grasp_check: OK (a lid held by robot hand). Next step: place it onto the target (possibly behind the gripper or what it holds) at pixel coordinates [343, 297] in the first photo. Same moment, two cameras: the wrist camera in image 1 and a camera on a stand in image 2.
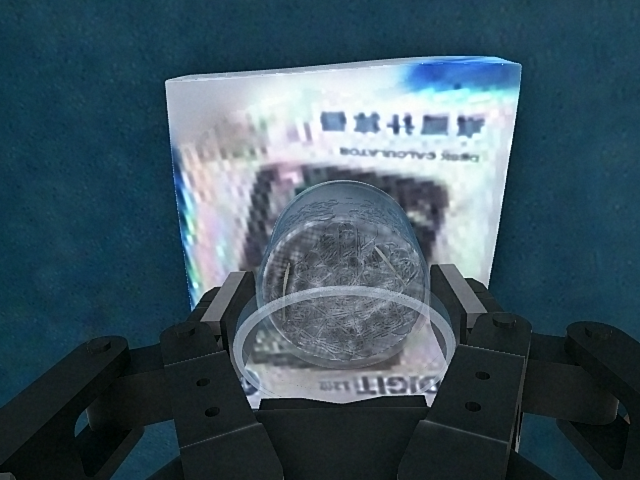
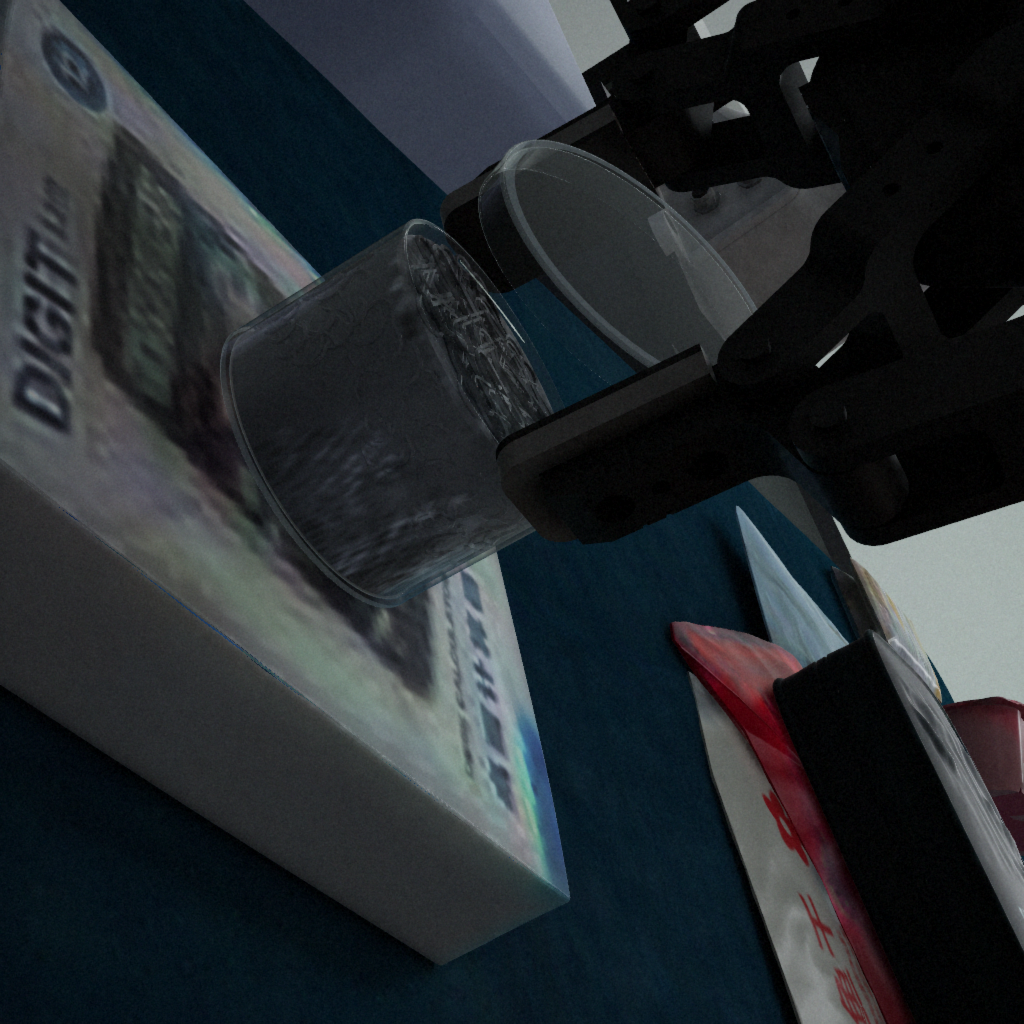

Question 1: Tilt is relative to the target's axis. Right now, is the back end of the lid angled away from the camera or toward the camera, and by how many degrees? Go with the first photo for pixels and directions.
Away from the camera, 21 degrees
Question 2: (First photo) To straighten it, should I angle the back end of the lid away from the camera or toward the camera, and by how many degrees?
Toward the camera, 21 degrees
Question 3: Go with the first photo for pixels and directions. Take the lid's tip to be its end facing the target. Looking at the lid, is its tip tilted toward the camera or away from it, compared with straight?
toward
